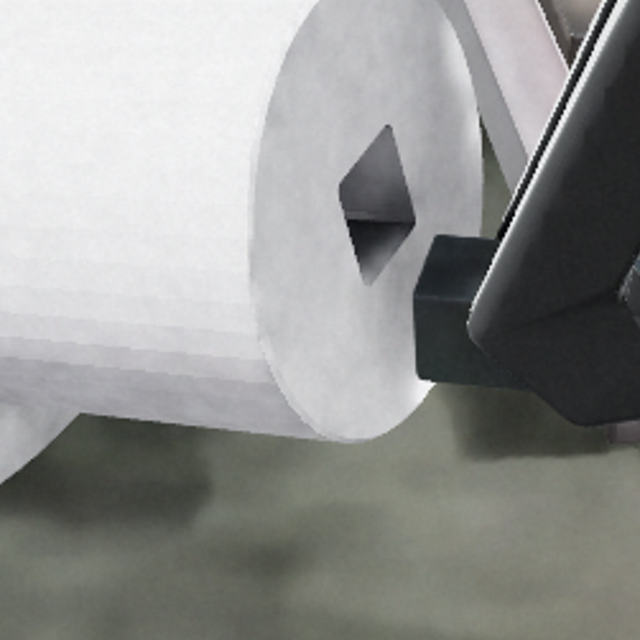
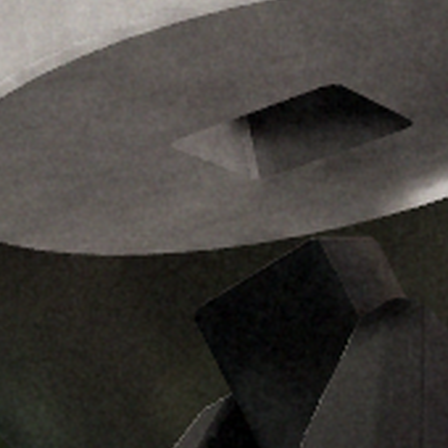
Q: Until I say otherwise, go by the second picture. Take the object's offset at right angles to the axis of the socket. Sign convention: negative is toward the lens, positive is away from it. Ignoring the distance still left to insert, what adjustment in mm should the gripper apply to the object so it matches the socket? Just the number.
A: -8.4
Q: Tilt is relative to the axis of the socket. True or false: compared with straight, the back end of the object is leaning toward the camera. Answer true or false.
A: false
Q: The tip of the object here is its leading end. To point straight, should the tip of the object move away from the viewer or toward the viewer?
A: away
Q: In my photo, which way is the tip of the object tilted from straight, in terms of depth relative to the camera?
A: Toward the camera
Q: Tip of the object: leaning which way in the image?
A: Left
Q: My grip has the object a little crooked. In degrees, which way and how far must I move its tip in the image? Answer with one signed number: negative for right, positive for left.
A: -16°
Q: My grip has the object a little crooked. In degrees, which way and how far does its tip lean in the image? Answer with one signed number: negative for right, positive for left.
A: 16°
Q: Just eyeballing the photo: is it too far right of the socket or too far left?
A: It's too far left.
